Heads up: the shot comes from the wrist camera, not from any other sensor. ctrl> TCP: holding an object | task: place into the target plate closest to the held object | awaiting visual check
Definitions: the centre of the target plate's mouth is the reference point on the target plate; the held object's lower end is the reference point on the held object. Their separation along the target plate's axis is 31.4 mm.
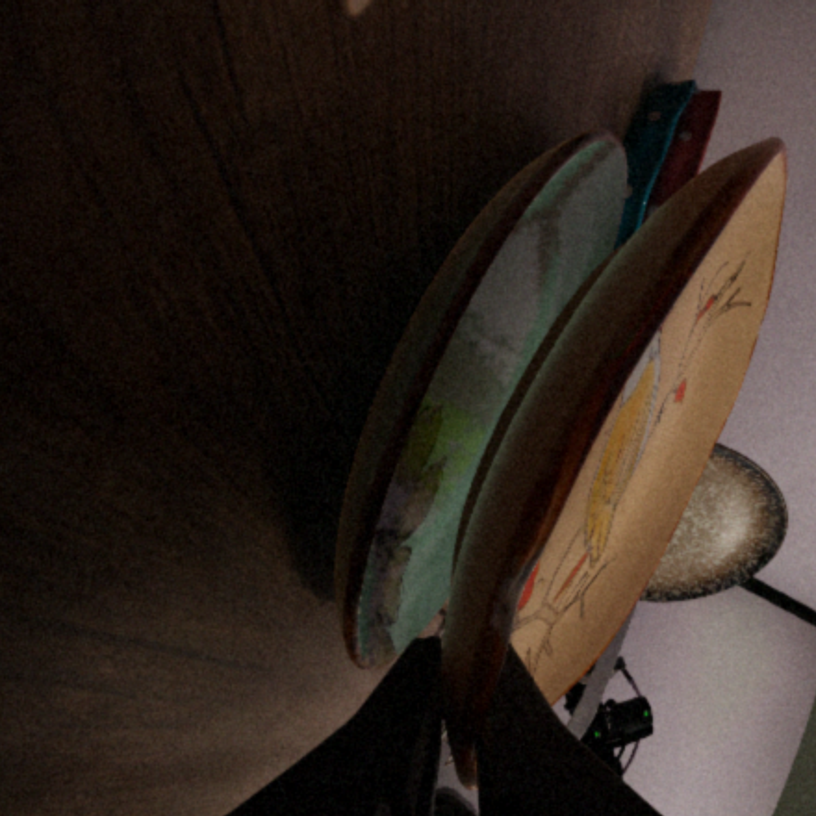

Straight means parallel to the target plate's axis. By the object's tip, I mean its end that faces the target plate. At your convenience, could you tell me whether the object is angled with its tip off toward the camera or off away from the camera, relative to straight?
Away
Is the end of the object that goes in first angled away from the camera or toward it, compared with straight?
away
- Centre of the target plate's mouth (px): (516, 416)
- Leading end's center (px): (598, 451)
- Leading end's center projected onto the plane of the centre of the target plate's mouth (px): (507, 407)
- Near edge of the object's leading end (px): (502, 402)
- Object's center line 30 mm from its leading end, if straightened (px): (683, 494)
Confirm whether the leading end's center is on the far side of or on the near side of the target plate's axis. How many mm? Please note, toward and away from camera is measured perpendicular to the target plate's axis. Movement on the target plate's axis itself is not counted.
Unclear from this view: probably between 33 mm to the near side and 16 mm to the near side. A closer look or another angle would help.
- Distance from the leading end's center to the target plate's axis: 23 mm
